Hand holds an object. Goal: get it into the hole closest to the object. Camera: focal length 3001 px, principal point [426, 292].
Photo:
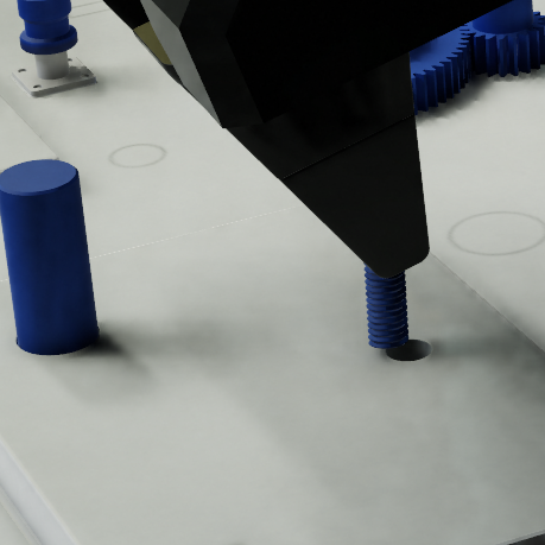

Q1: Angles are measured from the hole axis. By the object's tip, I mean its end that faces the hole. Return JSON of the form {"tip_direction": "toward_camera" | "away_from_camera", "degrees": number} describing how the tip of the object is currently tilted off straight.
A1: {"tip_direction": "toward_camera", "degrees": 6}
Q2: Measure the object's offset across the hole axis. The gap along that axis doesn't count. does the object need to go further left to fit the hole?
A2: no
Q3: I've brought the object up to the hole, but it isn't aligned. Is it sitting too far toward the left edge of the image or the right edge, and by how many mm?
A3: The left edge, 4 mm
